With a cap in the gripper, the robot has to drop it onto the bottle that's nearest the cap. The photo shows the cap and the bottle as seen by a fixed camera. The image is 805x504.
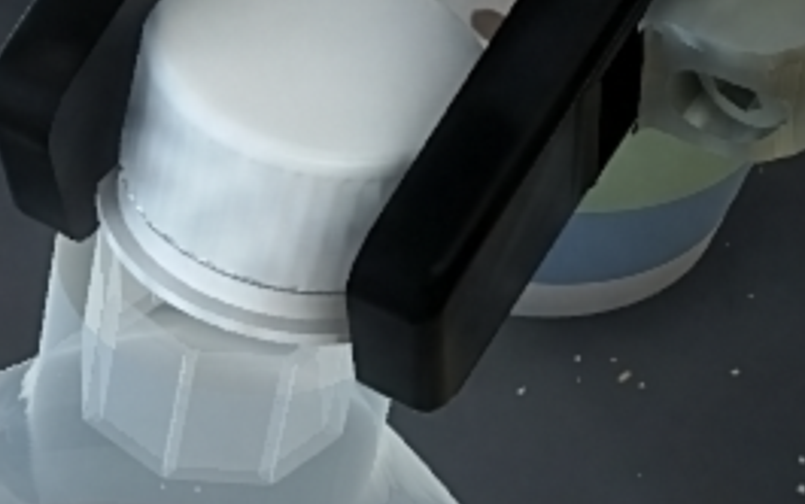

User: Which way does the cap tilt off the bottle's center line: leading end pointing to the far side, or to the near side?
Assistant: near side
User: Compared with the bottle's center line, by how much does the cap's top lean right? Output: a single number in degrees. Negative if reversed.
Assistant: 1.5
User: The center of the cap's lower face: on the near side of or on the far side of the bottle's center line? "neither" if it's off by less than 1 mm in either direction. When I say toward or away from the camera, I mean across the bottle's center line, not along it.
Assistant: near side
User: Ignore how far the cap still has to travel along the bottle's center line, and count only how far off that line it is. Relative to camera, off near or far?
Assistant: Near
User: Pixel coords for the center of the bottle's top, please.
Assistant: (233, 270)
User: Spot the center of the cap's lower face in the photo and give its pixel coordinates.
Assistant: (279, 226)
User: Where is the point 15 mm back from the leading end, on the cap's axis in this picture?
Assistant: (318, 66)
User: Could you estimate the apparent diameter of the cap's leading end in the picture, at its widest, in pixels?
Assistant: 375 px
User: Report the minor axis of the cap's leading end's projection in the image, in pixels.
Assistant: 230 px
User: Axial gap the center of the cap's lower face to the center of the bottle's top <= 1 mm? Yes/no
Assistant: no
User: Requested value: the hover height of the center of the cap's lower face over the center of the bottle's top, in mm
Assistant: 7.9 mm
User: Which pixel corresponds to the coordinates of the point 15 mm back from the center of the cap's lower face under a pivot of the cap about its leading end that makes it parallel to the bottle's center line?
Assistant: (310, 77)
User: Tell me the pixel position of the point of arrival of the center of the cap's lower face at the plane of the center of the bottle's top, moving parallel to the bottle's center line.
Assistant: (264, 300)
